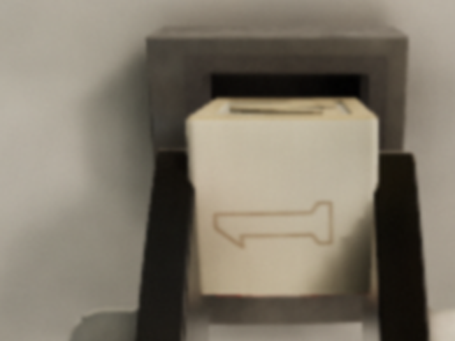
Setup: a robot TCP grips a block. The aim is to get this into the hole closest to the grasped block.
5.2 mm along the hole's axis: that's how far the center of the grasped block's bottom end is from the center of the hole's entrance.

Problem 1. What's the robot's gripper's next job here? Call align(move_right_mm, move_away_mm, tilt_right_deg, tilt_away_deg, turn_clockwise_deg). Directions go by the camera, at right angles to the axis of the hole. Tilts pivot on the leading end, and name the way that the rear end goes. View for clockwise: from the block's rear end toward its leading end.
align(0.1, -1.7, 1, 9, 0)
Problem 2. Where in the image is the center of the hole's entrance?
(286, 153)
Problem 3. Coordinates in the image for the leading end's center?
(286, 169)
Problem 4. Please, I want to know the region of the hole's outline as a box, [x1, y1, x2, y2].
[202, 72, 369, 225]
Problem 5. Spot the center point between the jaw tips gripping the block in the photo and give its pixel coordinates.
(286, 175)
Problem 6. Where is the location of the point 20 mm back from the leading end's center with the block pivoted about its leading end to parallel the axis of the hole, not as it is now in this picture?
(287, 211)
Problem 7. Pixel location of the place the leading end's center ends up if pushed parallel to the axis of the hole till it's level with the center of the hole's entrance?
(286, 160)
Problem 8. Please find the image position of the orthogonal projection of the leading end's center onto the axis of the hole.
(286, 161)
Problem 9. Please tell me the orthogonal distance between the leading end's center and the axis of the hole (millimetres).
1.7
